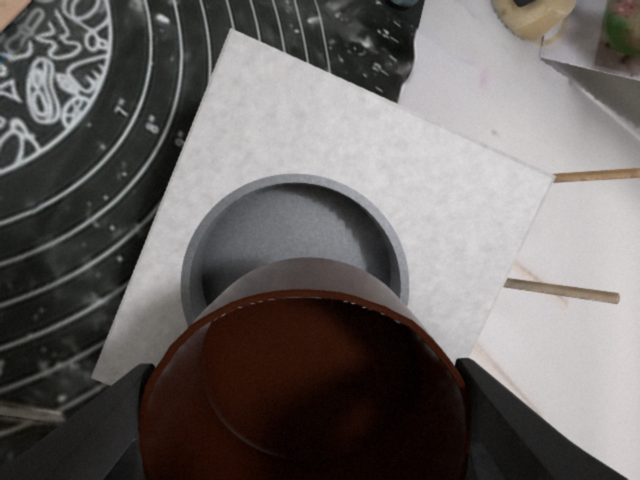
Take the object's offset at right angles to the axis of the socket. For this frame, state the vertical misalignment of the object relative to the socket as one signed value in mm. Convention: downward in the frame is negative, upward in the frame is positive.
-14 mm

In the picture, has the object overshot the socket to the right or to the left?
It has overshot to the right.

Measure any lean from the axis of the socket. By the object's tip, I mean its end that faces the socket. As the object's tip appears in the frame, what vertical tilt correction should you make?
Tip tilted down

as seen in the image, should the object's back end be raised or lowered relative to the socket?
it should be raised.

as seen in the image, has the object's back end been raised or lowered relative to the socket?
it's been lowered.
